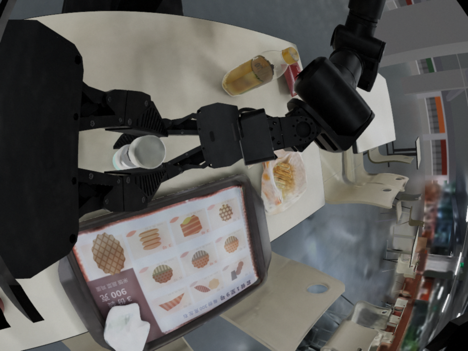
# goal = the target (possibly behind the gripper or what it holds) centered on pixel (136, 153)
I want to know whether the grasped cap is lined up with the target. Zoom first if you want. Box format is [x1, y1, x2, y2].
[80, 100, 180, 200]
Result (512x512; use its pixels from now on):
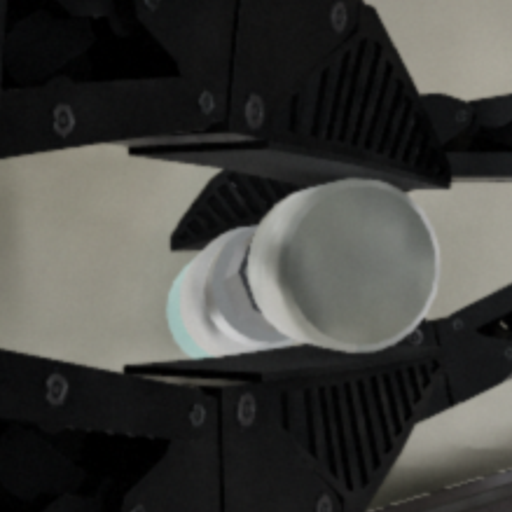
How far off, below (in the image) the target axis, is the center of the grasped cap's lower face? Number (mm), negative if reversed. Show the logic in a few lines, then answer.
Leading end at [322, 265], target at [289, 271]
Gap along the axis ≈ 51.5 mm
Pushed straight on, it lands at [269, 293]
Its miss has a component of 22.7 px down in the image
Scale that way ≈ 4.25 px/mm
Offset = 22.7 / 4.25 = 5.3 mm
So: 5.3
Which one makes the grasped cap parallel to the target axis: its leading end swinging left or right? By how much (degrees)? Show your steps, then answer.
Leading end at [322, 265]
20 mm back along its center line: [353, 265]
If it were straight, that would be at [350, 251]
The difference has a component of 3.4 px right
At about 5.35 px/mm, that's 3.4 / 5.35 = 0.6 mm
Its back end leans asin(0.6 / 20) = 2° that way, so its leading end points left
So: Right, 2 degrees
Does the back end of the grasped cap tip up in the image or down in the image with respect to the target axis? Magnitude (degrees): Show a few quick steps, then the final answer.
Leading end at [322, 265]
20 mm back along its center line: [353, 265]
If it were straight, that would be at [350, 251]
The difference has a component of 13.4 px down in the image
At about 5.63 px/mm, that's 13.4 / 5.63 = 2.4 mm
Its back end leans asin(2.4 / 20) = 7° that way, so its leading end points up in the image
So: Down, 7 degrees
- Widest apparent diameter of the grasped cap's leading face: 158 px
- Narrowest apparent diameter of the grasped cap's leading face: 147 px
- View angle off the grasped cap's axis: 16 degrees
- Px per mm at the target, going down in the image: 4.2
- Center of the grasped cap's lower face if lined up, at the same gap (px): [347, 240]
